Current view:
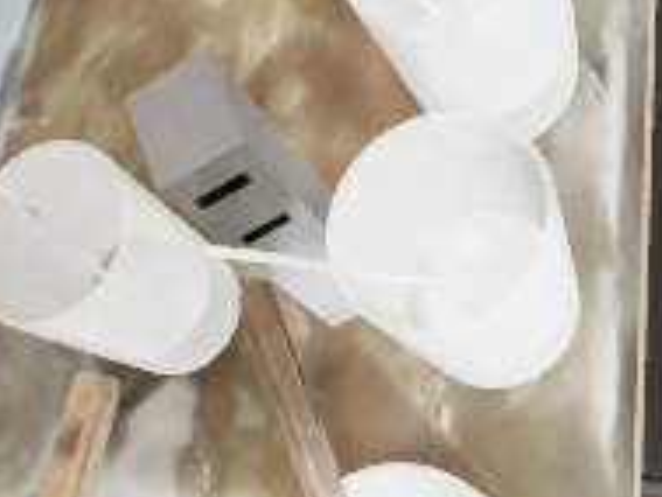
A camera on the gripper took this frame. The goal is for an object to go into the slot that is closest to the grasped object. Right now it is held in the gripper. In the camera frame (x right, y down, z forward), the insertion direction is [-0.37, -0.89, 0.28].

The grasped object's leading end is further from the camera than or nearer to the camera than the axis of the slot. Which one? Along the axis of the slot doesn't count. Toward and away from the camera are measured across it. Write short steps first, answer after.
Leading end at (249, 280), slot at (223, 191)
Gap along the axis ≈ 23.2 mm
Pushed straight in, it lands at (218, 198)
Its miss has a component of 5.7 px further from the camera
Scale that way ≈ 2.61 px/mm
Offset = 5.7 / 2.61 = 2.2 mm
=> further
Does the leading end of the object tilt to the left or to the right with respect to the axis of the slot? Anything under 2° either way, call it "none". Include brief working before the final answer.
Leading end at (249, 280)
50 mm back along its center line: (318, 477)
If it were straight, that would be at (322, 477)
The difference has a component of 4.3 px to the left
At about 4.74 px/mm, that's 4.3 / 4.74 = 0.9 mm
Its rear end leans asin(0.9 / 50) = 1° that way, so its leading end points to the right
=> none
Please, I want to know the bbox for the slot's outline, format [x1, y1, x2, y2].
[195, 173, 251, 208]
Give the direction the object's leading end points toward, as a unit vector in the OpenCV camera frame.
[-0.35, -0.89, 0.29]
